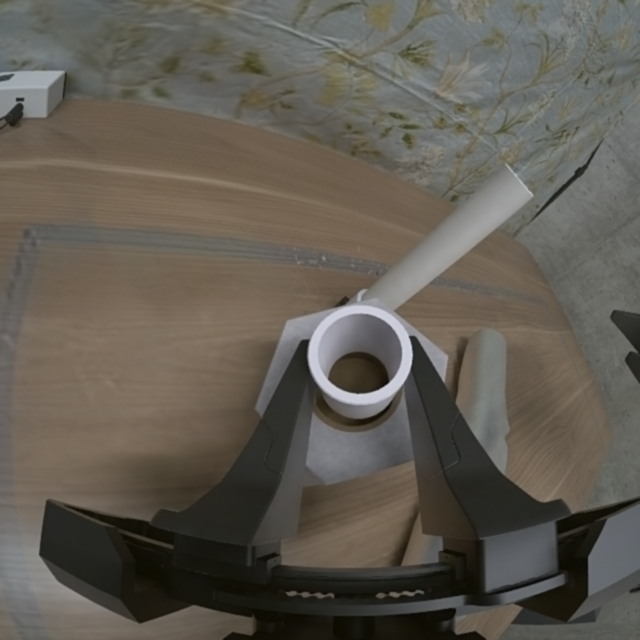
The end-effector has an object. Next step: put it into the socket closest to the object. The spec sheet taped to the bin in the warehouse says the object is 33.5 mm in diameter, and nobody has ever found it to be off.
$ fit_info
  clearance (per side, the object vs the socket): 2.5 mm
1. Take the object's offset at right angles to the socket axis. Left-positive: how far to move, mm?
2 mm

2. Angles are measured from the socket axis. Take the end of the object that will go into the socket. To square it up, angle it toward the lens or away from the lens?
Toward the lens

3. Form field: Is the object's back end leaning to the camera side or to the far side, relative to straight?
The back end leans 4° to the camera side.
